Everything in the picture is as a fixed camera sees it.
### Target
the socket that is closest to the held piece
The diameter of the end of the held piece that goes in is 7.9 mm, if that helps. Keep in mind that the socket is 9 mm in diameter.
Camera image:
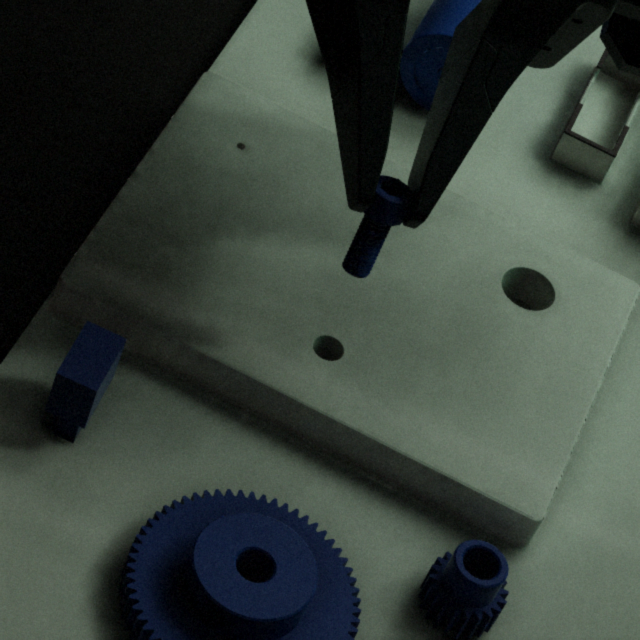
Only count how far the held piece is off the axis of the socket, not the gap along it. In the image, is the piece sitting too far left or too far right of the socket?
Left

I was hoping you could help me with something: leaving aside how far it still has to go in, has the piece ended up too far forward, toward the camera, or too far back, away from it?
forward

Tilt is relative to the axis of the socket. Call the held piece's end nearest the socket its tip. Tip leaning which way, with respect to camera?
Toward the camera.

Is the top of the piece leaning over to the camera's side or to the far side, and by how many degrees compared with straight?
To the far side, 13 degrees.

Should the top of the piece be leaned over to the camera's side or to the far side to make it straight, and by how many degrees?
To the camera's side, 13 degrees.
